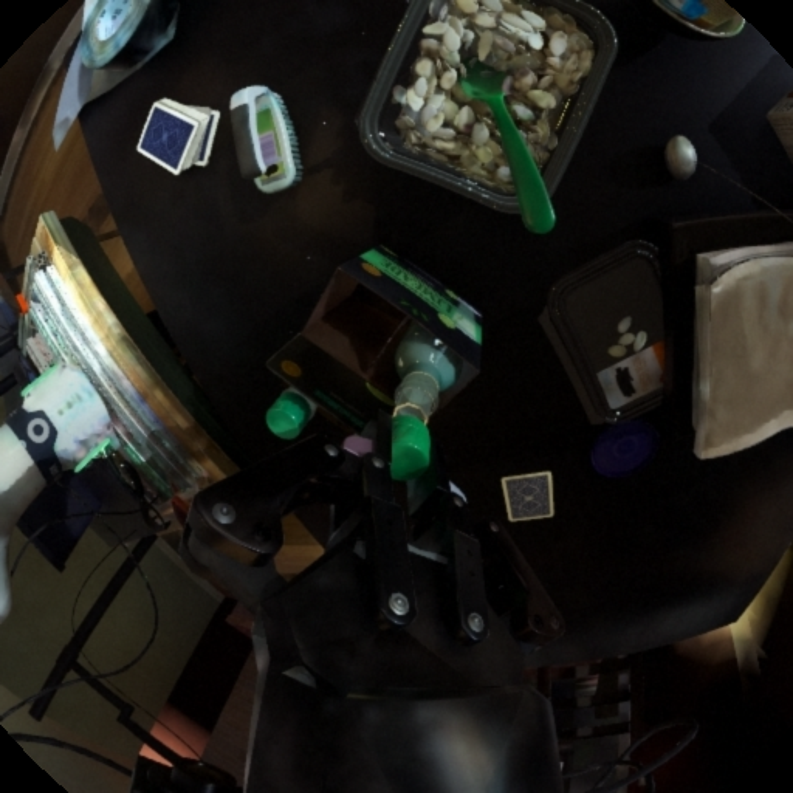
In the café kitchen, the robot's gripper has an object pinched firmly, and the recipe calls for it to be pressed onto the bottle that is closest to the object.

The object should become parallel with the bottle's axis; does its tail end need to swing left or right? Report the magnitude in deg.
Left, 9 degrees
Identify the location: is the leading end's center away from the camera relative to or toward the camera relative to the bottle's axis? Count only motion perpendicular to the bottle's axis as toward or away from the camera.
Toward
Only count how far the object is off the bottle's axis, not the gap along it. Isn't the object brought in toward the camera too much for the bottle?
Yes
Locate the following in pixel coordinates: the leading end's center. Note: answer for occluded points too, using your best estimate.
[404, 434]
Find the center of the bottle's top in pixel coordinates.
[410, 418]
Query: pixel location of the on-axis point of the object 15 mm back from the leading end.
[402, 456]
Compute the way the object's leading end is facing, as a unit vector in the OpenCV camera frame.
[0.07, -0.57, 0.82]
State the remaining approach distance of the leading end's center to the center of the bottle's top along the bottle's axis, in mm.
21.3 mm
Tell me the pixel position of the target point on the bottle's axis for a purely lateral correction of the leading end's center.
[401, 442]
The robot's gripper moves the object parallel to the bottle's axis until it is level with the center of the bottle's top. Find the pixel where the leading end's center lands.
[412, 410]
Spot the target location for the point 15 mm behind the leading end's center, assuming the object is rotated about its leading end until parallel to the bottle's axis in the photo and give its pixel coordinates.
[397, 454]
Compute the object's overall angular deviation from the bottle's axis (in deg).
9 degrees
